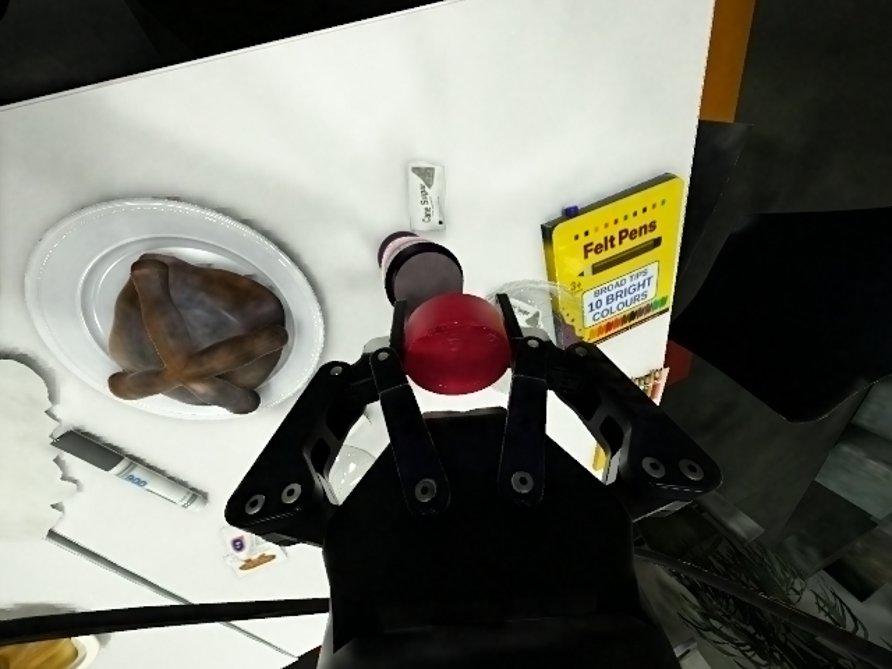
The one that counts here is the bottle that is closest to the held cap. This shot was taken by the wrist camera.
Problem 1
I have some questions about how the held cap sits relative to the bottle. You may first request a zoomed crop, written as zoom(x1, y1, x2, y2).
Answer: zoom(350, 230, 560, 440)
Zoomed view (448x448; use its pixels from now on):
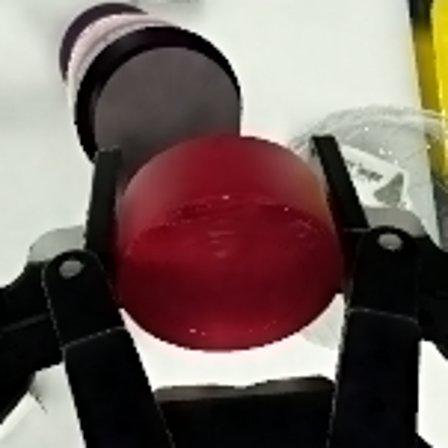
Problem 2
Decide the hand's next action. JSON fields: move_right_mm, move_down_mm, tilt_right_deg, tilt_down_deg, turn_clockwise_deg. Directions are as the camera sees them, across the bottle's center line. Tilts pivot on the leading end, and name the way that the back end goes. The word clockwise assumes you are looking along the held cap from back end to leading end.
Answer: {"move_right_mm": -4.9, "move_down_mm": -14.7, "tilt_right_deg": 12, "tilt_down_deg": -17, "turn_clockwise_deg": 0}
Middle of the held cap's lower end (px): (222, 219)
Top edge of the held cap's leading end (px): (227, 133)
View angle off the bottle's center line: 20°
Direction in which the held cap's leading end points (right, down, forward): [-0.06, -0.67, 0.74]
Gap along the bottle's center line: 33.6 mm
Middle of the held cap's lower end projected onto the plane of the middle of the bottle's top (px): (187, 173)
